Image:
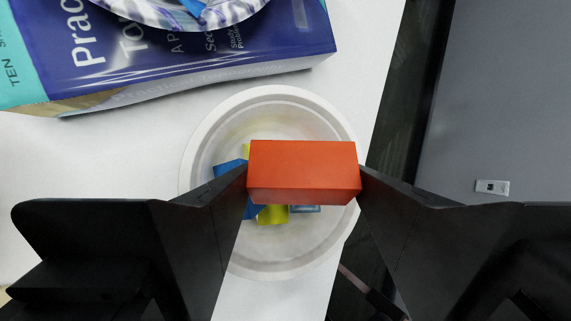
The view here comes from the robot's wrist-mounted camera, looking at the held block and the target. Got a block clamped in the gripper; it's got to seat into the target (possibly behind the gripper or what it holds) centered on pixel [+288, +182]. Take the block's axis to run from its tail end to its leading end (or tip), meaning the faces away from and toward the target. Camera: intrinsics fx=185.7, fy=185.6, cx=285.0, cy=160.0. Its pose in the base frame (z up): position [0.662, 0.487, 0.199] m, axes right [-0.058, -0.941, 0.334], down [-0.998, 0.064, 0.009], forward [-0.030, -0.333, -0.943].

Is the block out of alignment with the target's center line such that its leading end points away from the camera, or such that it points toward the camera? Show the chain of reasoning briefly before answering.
Leading end at (299, 182)
20 mm back along its center line: (302, 171)
If it were straight, that would be at (313, 186)
The difference has a component of 13.0 px toward the camera
At about 1.58 px/mm, that's 13.0 / 1.58 = 8.2 mm
Its tail end leans asin(8.2 / 20) = 24° that way, so its leading end points away from the camera
Final answer: Away
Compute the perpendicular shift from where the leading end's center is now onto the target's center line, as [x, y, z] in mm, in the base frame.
[-3.4, -0.6, 0.0]
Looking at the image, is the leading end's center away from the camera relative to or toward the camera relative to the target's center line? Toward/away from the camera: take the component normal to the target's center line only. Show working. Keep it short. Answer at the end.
Leading end at (299, 182), target at (288, 182)
Gap along the axis ≈ 23.9 mm
Pushed straight in, it lands at (287, 178)
Its miss has a component of 2.1 px toward the camera
Scale that way ≈ 1.18 px/mm
Offset = 2.1 / 1.18 = 1.8 mm
Final answer: Toward
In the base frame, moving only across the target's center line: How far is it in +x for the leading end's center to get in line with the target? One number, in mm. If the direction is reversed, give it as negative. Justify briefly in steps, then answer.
Move down in the image ≈ 2.9 mm, along [-0.92, 0.38, 0.00]
Move away from the camera ≈ 1.8 mm, along [-0.38, -0.92, 0.00]
x: 2.9 × -0.92 + 1.8 × -0.38 = -3.4 mm
Final answer: -3.4
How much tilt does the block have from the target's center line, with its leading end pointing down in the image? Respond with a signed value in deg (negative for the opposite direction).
17
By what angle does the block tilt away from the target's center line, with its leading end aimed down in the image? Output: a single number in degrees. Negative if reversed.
17
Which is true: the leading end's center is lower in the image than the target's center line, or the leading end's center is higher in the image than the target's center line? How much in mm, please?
2.9 mm higher
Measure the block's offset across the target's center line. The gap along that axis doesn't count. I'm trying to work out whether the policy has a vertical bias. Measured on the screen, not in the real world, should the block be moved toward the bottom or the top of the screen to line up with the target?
Bottom
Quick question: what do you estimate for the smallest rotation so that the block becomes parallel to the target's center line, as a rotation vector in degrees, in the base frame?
[16, -26, 0]
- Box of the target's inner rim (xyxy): [190, 94, 359, 271]
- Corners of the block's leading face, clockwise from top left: (256, 161), (341, 162), (346, 205), (253, 204)
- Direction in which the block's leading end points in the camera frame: [-0.01, 0.41, 0.91]
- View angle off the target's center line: 22 degrees
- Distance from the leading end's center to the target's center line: 3.4 mm
